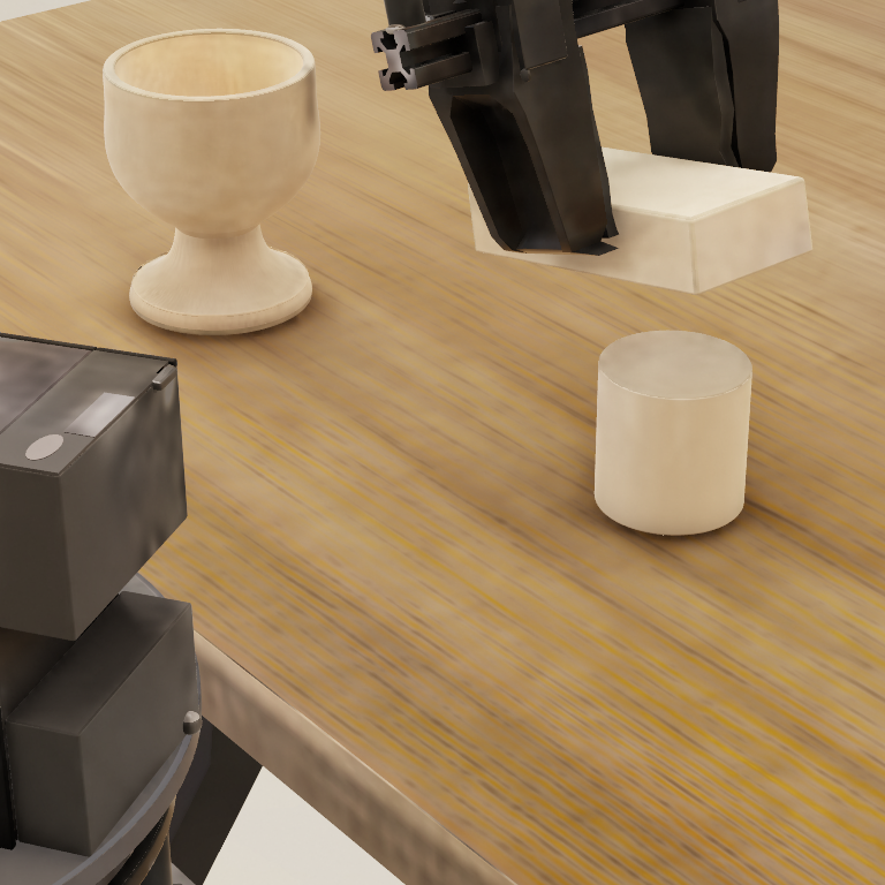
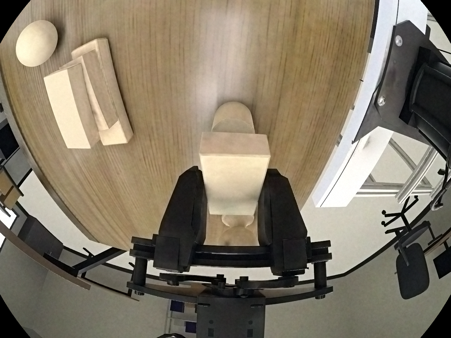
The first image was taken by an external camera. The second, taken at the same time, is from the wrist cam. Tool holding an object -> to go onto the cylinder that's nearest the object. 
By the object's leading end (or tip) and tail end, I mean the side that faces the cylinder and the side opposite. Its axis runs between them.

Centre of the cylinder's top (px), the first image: (675, 363)
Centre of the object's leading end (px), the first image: (639, 251)
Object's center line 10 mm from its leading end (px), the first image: (634, 200)
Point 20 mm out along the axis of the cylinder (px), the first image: (679, 267)
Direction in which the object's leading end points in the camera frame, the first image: [0.12, 0.93, 0.34]
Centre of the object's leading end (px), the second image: (233, 171)
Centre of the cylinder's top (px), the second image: (232, 139)
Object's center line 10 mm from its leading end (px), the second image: (233, 186)
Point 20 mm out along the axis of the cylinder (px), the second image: (232, 158)
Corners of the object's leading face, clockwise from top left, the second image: (201, 131), (267, 132), (252, 197), (211, 196)
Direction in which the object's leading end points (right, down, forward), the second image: [0.03, -0.79, 0.62]
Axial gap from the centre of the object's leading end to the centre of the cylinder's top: 20.1 mm
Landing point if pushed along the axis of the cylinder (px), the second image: (233, 151)
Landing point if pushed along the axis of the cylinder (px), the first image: (636, 346)
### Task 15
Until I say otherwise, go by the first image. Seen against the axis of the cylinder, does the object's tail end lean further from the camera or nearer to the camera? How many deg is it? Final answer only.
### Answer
Further, 7 degrees
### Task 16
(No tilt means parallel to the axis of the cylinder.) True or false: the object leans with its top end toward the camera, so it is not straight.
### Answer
False
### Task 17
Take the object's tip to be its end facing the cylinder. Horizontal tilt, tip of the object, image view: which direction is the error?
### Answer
Right
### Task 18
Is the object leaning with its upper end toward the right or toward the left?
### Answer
Its upper end is leaning toward the left.
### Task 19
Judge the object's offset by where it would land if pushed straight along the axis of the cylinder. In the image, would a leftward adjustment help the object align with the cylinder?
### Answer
No
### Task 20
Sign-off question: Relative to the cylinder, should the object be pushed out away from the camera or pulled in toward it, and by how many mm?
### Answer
In toward the camera, 6.6 mm
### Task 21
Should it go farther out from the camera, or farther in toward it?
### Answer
Farther in toward the camera, 6.6 mm.
